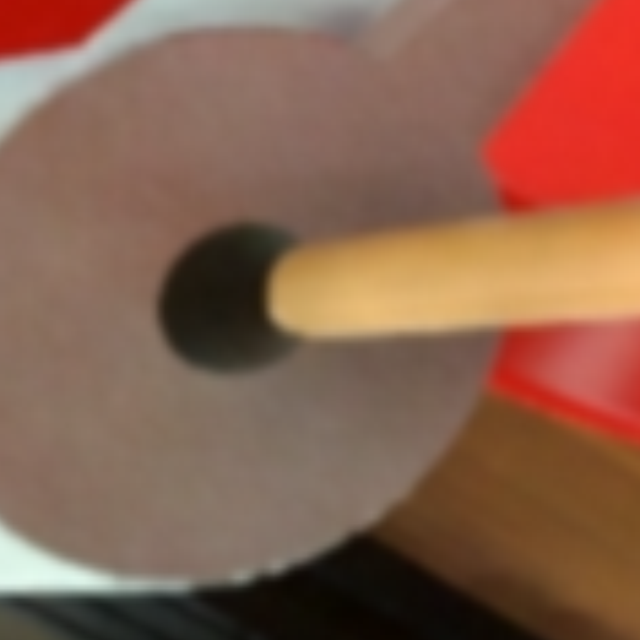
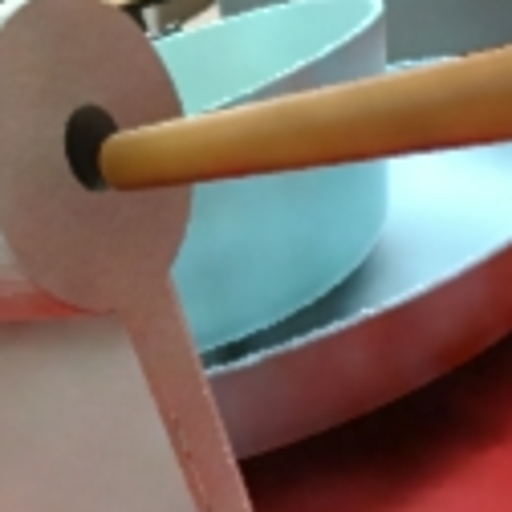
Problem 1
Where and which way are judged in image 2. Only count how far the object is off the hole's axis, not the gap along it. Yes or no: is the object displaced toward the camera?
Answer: Yes

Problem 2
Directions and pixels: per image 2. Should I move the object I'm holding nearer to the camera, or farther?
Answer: I should move it farther.

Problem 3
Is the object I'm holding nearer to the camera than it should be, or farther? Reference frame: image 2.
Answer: It's nearer than it should be.

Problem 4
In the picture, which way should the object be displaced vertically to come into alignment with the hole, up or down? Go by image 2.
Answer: Up

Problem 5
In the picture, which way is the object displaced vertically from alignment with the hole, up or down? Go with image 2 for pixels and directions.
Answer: Down

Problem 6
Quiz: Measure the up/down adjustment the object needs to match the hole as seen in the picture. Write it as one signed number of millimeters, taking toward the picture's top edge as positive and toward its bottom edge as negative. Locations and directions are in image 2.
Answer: +1.7 mm
